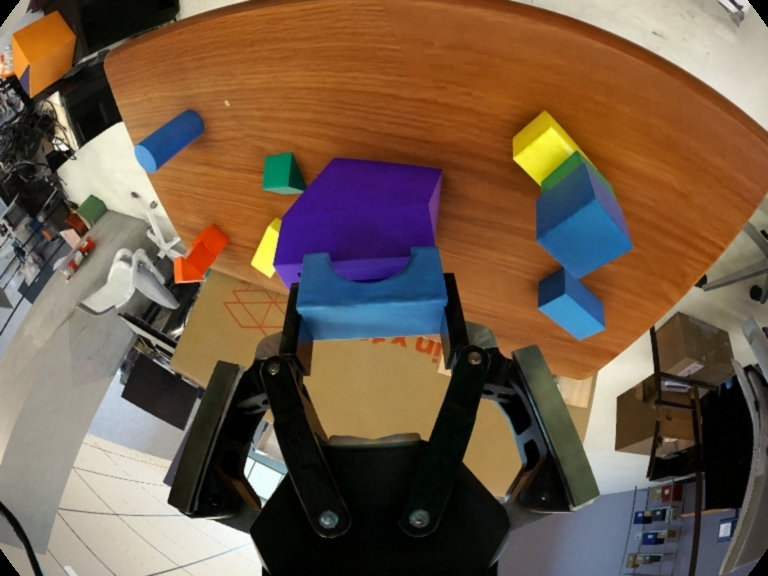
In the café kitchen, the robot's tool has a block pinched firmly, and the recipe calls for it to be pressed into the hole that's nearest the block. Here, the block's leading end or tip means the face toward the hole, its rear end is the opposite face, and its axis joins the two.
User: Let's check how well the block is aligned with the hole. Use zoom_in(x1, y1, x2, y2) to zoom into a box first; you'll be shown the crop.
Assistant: zoom_in(270, 90, 590, 410)
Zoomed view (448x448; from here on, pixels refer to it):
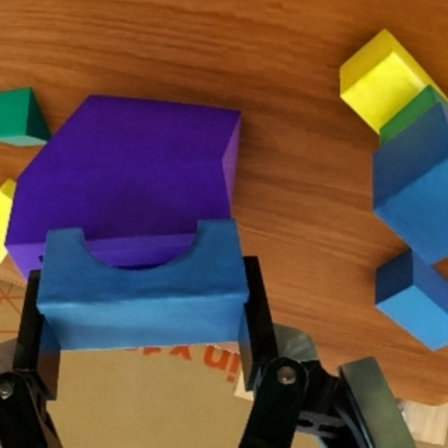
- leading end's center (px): (144, 251)
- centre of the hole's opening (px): (121, 271)
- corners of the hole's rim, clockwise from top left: (37, 256), (197, 244), (197, 284), (57, 293)
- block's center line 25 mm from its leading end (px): (144, 314)
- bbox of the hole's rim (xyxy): [37, 244, 197, 293]
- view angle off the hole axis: 59°
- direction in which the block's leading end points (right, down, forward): [-0.03, -0.81, 0.58]
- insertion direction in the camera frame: [-0.03, -0.86, 0.51]
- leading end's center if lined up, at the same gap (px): (121, 291)
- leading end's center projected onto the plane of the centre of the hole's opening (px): (143, 228)
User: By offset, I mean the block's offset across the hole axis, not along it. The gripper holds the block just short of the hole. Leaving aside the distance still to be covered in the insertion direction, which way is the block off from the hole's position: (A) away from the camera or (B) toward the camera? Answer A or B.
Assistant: B
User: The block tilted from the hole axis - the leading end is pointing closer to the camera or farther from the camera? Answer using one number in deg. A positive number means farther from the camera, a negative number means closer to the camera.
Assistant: 5
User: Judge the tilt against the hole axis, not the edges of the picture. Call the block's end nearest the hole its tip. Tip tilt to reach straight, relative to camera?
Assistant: 5° toward the camera.
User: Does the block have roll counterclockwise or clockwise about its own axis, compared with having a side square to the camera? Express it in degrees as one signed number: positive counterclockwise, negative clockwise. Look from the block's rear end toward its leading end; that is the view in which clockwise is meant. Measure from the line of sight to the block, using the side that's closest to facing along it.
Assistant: 4
